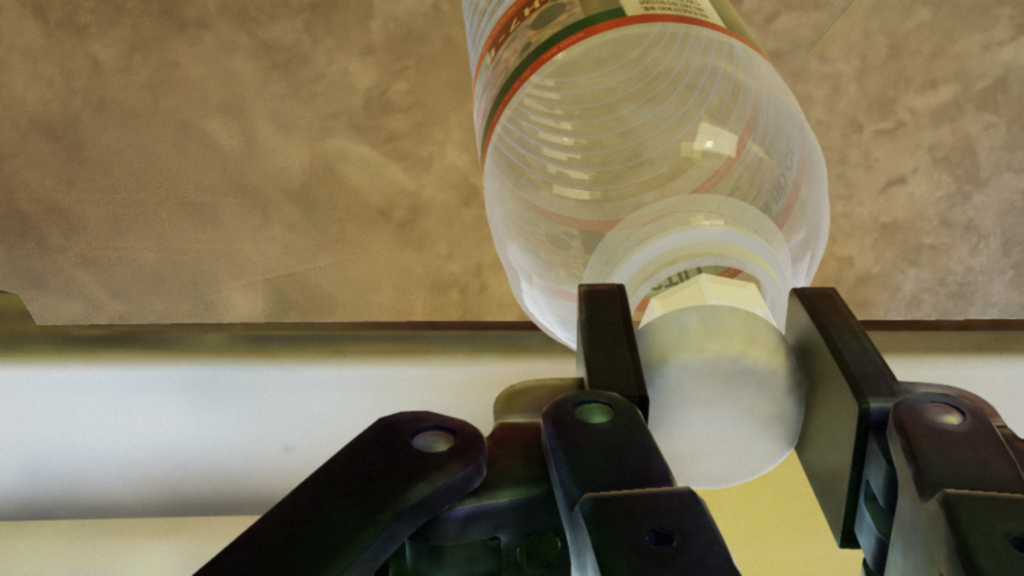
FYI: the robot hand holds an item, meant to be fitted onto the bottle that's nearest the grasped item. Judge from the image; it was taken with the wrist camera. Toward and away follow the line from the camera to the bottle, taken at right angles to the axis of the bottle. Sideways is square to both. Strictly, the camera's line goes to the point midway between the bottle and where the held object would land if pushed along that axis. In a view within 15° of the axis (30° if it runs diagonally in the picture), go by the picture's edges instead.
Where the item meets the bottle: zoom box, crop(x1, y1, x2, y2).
crop(540, 220, 890, 570)
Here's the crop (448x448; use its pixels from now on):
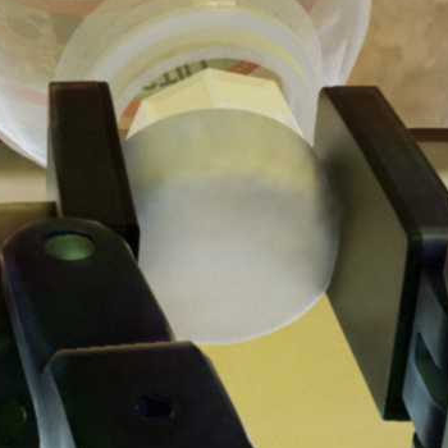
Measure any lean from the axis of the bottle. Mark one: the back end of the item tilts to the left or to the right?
left
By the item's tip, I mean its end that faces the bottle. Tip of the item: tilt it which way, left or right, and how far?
5.1° to the left
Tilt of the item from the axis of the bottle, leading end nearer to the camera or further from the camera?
further
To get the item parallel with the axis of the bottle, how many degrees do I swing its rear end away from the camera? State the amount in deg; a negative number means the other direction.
2.3
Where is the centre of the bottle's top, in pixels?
(223,179)
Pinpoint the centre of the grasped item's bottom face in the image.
(208,203)
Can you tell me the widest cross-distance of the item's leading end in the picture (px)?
239 px
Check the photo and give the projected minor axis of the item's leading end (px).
183 px
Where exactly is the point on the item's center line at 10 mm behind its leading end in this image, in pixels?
(219,258)
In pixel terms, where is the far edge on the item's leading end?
(239,287)
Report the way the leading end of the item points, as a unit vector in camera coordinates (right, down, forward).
[0.01, -0.56, 0.83]
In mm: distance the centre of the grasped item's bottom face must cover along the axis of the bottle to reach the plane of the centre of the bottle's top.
3.7 mm
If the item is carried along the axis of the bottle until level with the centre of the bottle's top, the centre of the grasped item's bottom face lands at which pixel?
(201,184)
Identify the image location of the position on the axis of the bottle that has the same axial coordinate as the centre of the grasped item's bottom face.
(230,198)
